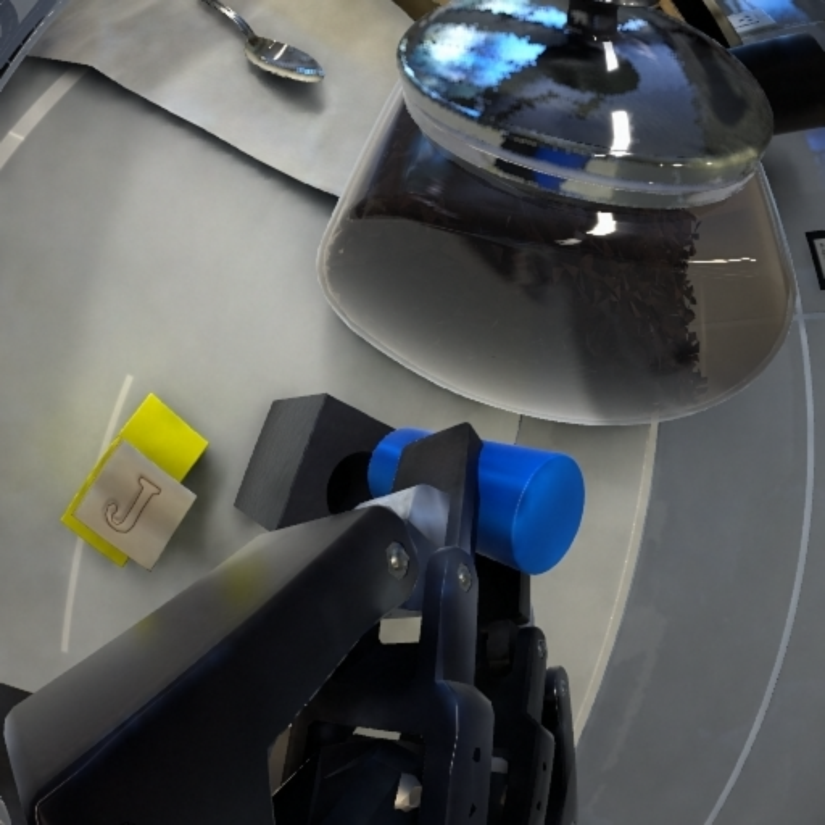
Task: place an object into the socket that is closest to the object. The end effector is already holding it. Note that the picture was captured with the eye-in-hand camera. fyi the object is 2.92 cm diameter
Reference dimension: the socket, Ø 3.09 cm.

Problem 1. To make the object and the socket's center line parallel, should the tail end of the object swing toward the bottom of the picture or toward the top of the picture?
Up

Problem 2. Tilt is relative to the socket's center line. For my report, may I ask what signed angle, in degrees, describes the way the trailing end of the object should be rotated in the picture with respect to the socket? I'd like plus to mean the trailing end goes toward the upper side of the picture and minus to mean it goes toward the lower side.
+6°

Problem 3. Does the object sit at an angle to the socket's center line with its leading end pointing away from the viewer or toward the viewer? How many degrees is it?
Away, 1°

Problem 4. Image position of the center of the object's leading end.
[404, 470]

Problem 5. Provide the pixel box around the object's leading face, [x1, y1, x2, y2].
[367, 427, 438, 512]

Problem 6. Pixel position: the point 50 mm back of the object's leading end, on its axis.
[521, 507]

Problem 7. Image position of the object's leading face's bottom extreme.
[393, 512]

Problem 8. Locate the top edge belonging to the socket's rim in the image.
[371, 452]

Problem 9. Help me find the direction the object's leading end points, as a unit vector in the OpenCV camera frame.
[-0.59, -0.07, 0.81]

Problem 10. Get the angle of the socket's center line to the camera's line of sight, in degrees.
33°

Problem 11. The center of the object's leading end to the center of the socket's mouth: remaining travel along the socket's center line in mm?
21 mm

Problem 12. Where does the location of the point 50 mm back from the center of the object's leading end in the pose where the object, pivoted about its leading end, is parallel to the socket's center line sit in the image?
[528, 486]

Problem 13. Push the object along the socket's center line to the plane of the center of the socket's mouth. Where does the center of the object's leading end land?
[370, 465]
